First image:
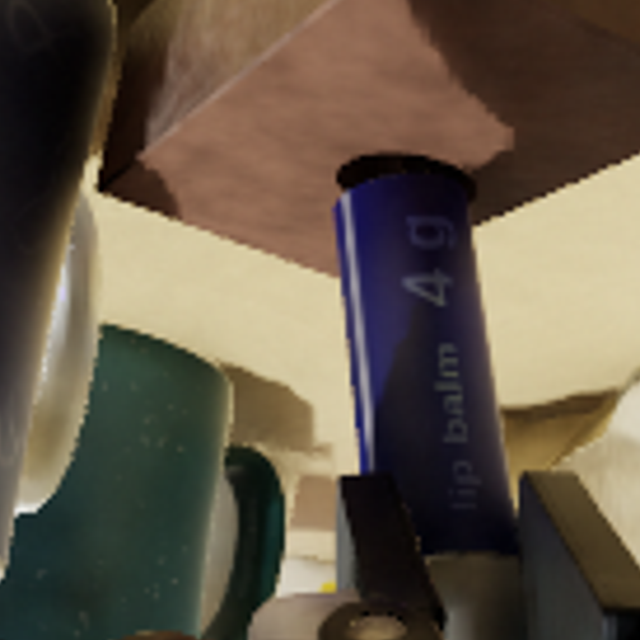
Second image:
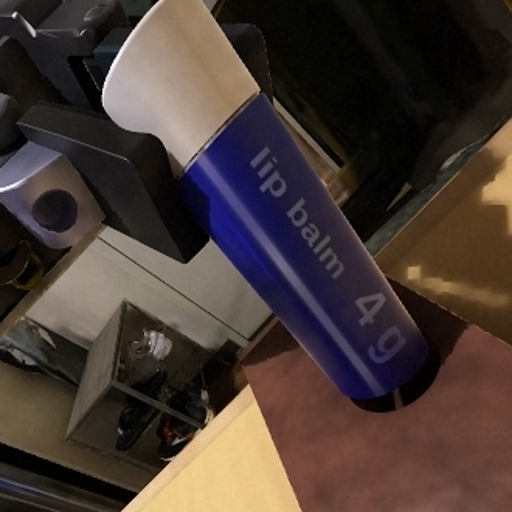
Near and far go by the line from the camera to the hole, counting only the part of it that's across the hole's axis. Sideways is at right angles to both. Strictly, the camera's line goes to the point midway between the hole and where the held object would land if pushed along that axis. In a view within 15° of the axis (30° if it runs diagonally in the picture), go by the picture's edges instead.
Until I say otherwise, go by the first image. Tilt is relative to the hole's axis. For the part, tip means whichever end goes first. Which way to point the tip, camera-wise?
Toward the camera.
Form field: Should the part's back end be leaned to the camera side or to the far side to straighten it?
The back end should be leaned 3° to the far side.
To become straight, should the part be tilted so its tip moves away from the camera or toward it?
It should be tilted so its tip moves toward the camera.
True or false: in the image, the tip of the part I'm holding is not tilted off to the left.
False
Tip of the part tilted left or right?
Left
